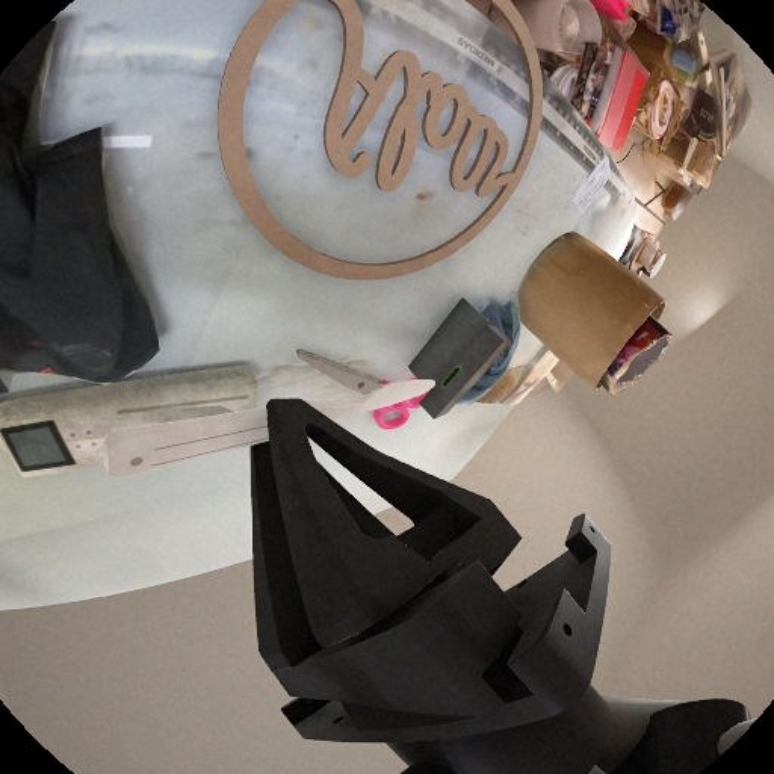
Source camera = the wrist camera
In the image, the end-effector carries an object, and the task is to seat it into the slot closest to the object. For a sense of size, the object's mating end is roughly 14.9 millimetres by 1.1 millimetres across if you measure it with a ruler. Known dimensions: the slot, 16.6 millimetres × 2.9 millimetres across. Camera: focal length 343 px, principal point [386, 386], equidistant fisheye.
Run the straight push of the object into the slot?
No. Move the object 3.2 mm toward the top of the picture and 10.0 mm to the near side. Then guide it straight in.

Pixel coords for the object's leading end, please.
[433, 386]

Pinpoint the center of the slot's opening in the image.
[451, 376]

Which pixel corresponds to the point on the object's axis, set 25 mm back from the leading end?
[416, 389]

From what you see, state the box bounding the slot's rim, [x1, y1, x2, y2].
[442, 367, 459, 386]

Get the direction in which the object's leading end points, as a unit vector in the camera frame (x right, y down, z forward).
[0.52, -0.09, 0.85]

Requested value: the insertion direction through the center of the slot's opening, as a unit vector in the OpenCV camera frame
[0.52, -0.10, 0.85]

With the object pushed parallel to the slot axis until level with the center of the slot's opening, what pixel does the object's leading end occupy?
[439, 384]

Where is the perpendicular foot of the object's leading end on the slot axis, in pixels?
[445, 378]

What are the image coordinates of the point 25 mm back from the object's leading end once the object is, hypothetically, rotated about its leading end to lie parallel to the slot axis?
[416, 390]
